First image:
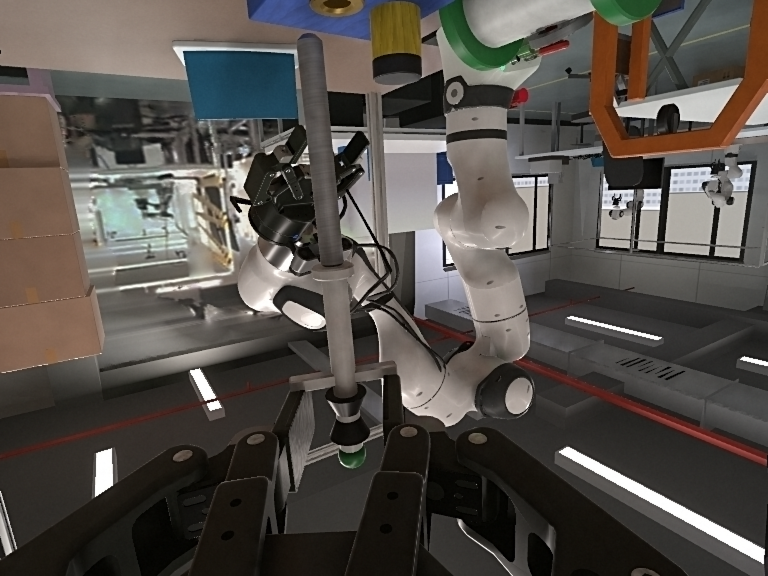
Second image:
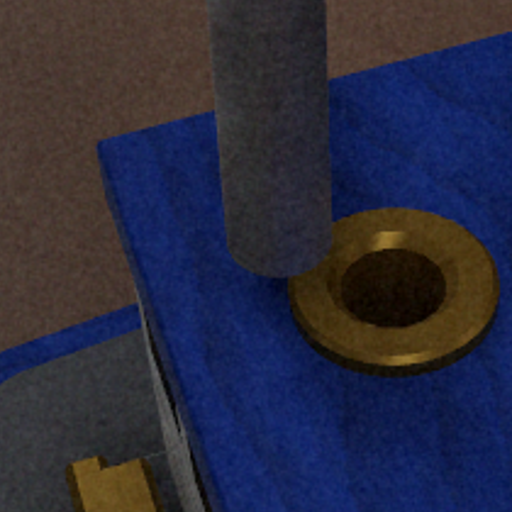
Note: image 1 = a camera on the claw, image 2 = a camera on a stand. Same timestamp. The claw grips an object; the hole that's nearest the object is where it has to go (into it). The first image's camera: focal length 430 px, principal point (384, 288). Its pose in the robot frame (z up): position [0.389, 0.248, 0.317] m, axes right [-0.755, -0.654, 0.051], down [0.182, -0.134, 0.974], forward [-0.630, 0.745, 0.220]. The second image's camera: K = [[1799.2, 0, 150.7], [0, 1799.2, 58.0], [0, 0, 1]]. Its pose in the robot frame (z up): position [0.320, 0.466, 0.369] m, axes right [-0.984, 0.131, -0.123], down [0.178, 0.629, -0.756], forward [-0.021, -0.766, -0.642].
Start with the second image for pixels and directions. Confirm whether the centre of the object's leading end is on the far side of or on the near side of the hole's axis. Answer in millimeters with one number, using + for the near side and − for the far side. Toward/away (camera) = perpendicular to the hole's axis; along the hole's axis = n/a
+4.7

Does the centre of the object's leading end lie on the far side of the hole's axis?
no

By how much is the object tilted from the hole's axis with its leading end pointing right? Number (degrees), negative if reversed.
-2

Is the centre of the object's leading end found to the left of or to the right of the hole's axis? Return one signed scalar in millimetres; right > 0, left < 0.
-8.6

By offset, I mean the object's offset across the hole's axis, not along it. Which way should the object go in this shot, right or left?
It should go right.
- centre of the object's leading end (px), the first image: (308, 35)
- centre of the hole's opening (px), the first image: (337, 6)
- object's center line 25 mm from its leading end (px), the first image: (317, 122)
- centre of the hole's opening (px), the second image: (392, 278)
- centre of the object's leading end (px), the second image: (280, 254)
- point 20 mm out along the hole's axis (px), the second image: (382, 94)
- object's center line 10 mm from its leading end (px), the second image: (274, 159)
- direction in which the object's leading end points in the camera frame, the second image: [0.09, 0.76, 0.65]
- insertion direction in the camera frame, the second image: [0.12, 0.76, 0.64]
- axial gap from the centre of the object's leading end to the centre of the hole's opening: 8.8 mm
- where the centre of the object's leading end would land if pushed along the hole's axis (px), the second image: (288, 330)
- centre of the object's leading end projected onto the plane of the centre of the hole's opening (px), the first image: (306, 3)
